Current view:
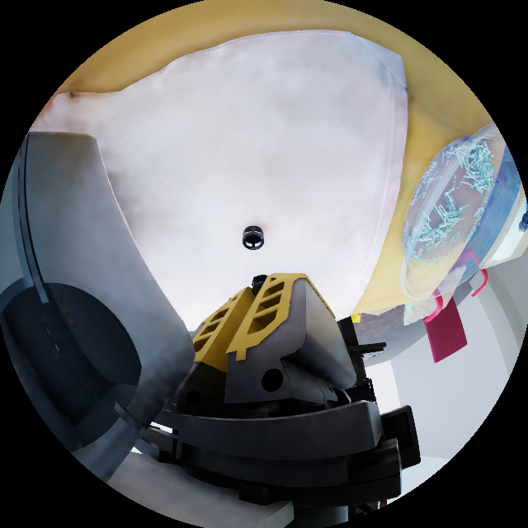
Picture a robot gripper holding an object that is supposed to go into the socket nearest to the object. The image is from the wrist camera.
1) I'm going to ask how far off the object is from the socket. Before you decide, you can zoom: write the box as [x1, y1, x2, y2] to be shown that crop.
[200, 220, 300, 320]
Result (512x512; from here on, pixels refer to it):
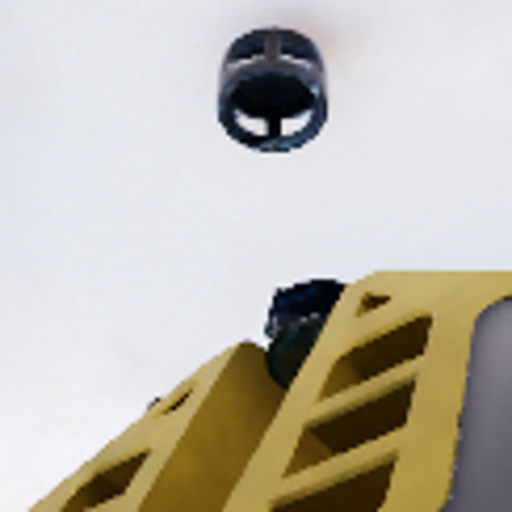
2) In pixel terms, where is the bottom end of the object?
(322, 318)
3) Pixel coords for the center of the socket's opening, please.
(272, 112)
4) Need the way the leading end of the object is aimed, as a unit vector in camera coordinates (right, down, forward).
[0.00, -0.63, 0.78]
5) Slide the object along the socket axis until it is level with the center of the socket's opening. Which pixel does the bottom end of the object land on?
(317, 131)
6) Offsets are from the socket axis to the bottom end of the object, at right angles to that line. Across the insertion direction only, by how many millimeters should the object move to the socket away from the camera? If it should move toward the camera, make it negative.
-3.5 mm
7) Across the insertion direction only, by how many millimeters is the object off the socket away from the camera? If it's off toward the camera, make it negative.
+3.5 mm
